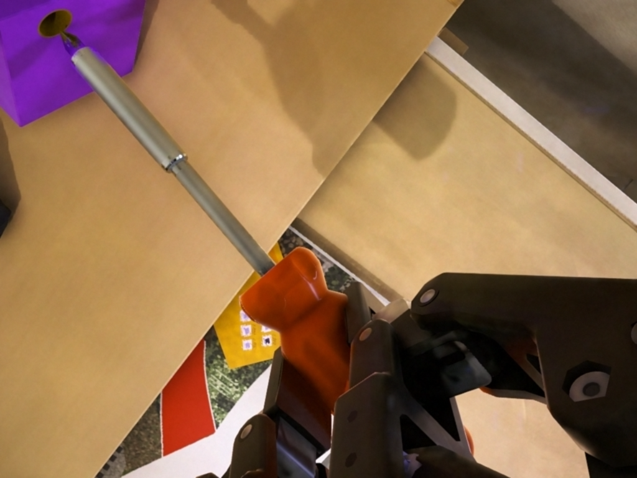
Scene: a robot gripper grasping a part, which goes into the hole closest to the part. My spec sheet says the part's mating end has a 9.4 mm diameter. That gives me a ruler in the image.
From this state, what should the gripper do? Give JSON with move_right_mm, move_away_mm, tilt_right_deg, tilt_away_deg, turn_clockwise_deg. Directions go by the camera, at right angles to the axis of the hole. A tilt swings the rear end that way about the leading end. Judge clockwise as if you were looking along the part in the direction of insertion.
{"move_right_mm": 0.3, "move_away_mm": -3.1, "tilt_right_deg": 1, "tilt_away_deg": 8, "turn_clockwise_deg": 0}
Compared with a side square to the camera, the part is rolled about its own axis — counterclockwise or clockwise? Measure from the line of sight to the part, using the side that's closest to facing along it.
clockwise
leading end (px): (61, 31)
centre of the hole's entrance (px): (55, 23)
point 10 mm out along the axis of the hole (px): (78, 49)
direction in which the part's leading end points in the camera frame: [-0.66, -0.75, 0.00]
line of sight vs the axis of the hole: 60 degrees
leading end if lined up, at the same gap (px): (57, 26)
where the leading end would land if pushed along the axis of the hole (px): (58, 28)
